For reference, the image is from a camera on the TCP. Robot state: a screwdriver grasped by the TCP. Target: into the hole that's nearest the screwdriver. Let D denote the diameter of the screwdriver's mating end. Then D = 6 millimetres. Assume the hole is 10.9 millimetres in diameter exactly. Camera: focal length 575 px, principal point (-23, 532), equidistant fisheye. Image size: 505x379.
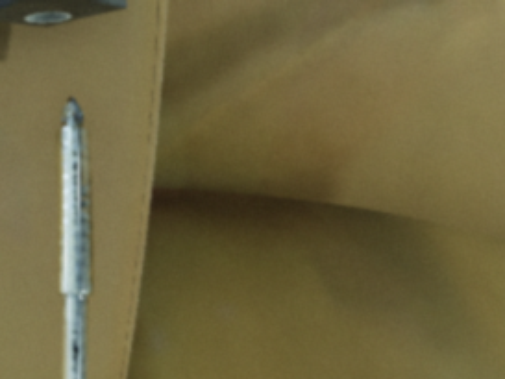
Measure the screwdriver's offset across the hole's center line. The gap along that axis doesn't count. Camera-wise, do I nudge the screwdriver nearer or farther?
farther
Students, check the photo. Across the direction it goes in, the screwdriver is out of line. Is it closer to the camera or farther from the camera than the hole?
Closer
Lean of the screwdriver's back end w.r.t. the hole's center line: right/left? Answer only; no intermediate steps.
left
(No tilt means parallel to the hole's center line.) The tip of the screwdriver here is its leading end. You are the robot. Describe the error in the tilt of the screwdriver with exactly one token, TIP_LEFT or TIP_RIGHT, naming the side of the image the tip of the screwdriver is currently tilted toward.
TIP_RIGHT
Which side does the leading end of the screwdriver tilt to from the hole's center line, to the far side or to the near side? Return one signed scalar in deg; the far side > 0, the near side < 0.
+20
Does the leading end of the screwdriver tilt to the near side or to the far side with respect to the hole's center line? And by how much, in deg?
20 deg to the far side
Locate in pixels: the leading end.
(71, 97)
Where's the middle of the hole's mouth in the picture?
(48, 17)
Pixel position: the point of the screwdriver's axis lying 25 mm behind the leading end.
(73, 177)
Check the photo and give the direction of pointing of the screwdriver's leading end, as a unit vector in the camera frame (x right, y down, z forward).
[-0.01, -0.96, -0.29]
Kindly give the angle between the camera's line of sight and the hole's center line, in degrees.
76
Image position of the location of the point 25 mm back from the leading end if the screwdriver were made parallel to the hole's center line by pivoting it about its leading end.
(78, 181)
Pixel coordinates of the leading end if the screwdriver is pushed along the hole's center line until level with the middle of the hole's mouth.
(61, 10)
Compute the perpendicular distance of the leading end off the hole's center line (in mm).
9
